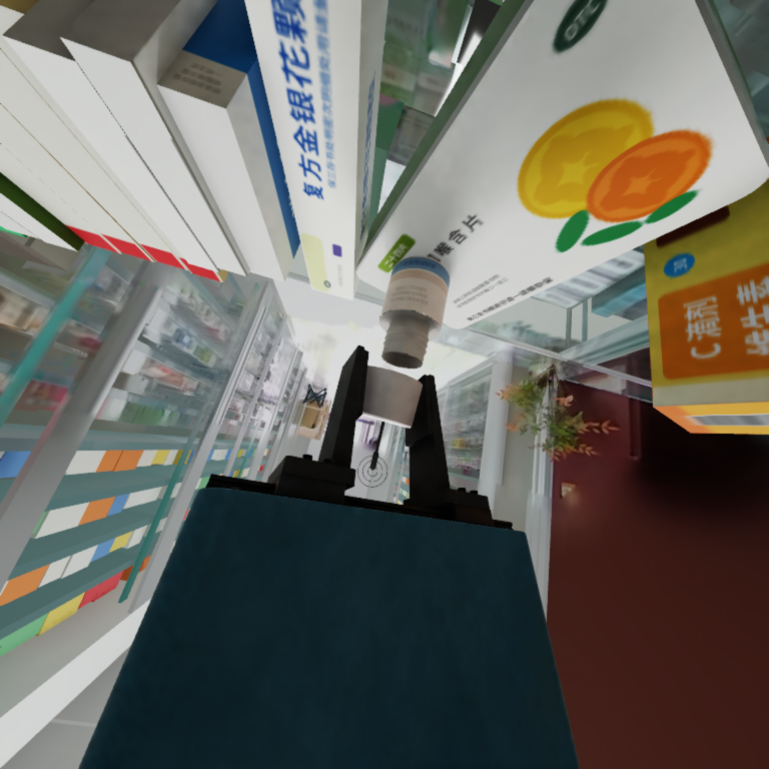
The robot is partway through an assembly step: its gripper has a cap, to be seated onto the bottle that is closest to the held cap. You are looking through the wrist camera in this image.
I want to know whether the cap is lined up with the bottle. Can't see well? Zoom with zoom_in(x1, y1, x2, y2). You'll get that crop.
zoom_in(330, 320, 460, 450)
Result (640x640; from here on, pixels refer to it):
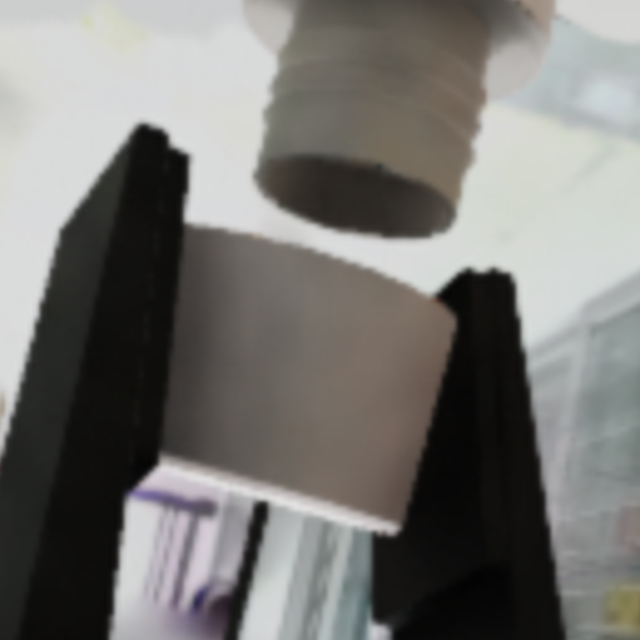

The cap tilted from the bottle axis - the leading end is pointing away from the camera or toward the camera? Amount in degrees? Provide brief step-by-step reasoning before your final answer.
If it were straight, the cap would be seen about 72° from end-on
It's seen about 79° from end-on
Its back end leans 79 - 72 = 7° away from the camera, so its leading end points toward the camera
=> 7° toward

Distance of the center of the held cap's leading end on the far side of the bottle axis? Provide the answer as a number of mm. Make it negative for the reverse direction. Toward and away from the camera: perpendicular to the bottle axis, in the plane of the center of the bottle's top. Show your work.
Leading end at (297, 279), bottle at (353, 200)
Gap along the axis ≈ 12.0 mm
Pushed straight on, it lands at (318, 191)
Its miss has a component of 0.8 px toward the camera
Scale that way ≈ 2.95 px/mm
Offset = 0.8 / 2.95 = 0.3 mm
=> -0.3

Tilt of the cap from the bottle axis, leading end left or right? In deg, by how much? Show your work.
Leading end at (297, 279)
20 mm back along its center line: (251, 436)
If it were straight, that would be at (260, 436)
The difference has a component of 8.9 px left
At about 8.34 px/mm, that's 8.9 / 8.34 = 1.1 mm
Its back end leans asin(1.1 / 20) = 3° that way, so its leading end points right
=> 3° right
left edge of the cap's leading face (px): (140, 235)
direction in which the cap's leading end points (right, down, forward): [0.28, -0.95, 0.15]
